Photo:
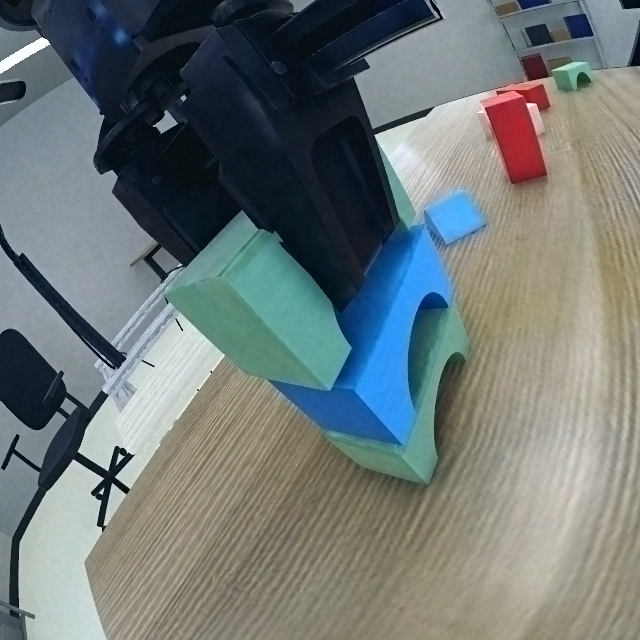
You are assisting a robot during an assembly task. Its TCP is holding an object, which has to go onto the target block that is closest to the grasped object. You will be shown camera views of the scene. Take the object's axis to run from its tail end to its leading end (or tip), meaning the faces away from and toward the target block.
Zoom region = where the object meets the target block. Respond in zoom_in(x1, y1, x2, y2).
zoom_in(100, 80, 470, 450)
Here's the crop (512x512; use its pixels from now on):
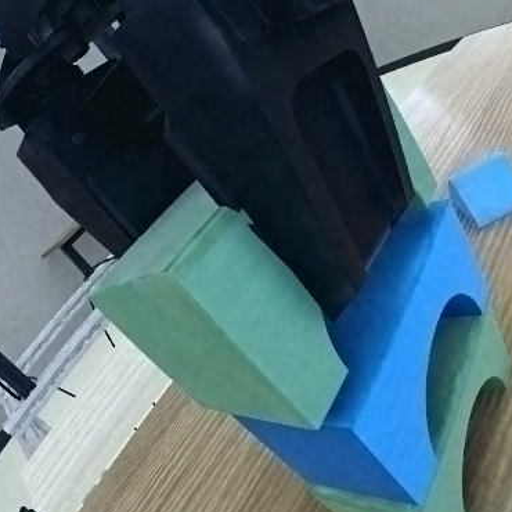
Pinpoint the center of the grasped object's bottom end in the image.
(330, 287)
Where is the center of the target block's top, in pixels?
(348, 292)
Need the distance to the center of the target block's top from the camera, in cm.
8.8 cm
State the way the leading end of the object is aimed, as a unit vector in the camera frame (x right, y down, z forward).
[0.54, 0.66, 0.53]
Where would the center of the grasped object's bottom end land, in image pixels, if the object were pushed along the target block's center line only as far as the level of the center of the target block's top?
(339, 298)
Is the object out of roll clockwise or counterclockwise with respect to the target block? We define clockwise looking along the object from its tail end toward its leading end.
Clockwise
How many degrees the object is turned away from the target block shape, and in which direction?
2° clockwise
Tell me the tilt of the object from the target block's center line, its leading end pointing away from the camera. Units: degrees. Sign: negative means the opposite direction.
0
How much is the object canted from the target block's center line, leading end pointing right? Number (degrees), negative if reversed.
1
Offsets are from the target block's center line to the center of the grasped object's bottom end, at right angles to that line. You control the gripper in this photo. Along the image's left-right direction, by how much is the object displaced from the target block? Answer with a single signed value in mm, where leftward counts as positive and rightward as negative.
+2.2 mm
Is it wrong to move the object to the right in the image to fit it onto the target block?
No
